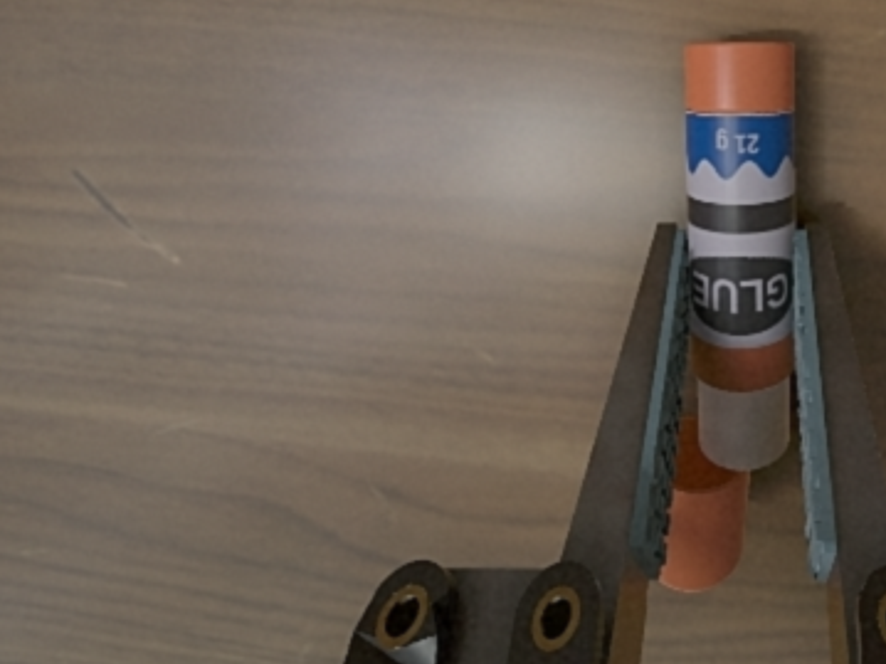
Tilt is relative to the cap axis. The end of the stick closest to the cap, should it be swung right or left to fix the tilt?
It should be swung left.
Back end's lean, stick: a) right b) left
b
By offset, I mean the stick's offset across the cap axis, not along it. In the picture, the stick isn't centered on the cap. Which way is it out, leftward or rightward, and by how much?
Rightward, 11 mm
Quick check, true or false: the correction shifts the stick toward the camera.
True
